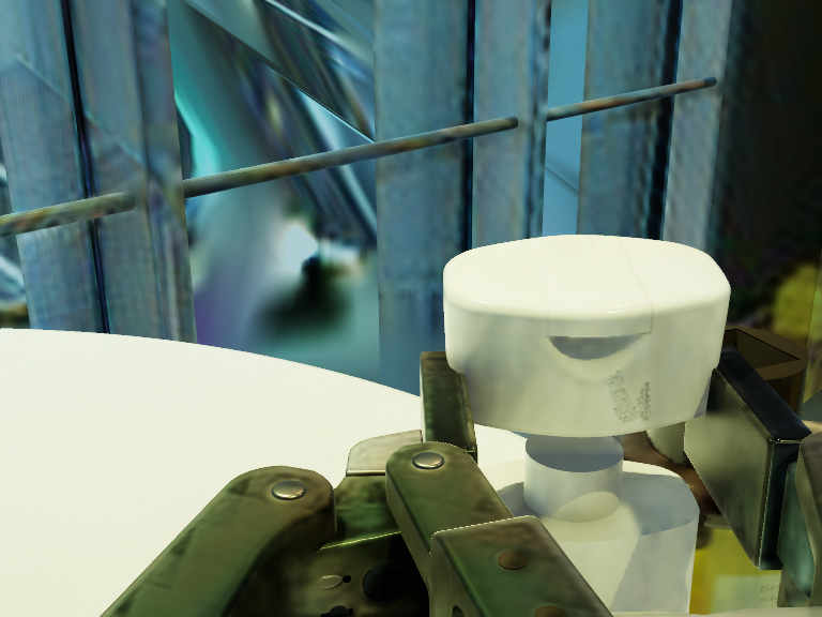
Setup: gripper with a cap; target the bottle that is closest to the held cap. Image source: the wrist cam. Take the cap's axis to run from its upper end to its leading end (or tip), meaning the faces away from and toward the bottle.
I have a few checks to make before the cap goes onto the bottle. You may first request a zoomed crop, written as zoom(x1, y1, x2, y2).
zoom(420, 170, 790, 540)
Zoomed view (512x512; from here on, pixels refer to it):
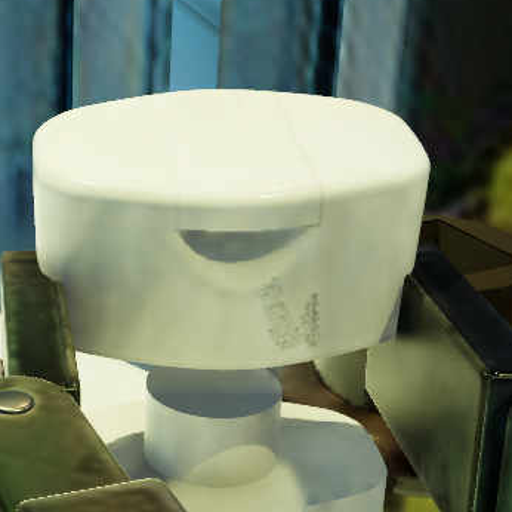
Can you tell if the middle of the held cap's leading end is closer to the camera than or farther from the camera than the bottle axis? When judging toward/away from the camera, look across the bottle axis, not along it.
closer
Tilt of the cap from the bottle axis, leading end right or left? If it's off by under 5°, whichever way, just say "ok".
ok
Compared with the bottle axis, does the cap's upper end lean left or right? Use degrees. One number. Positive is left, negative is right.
-1
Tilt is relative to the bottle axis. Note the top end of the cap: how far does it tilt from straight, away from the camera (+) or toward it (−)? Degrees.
-8°
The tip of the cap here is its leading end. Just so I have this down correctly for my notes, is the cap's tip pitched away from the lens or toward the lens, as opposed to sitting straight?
Away
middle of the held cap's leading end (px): [216, 300]
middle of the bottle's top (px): [213, 383]
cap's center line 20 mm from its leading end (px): [225, 161]
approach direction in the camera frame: [0.02, 0.94, 0.34]
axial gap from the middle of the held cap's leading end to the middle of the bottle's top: 13.3 mm
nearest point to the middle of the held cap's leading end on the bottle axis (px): [217, 291]
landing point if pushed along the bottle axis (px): [212, 392]
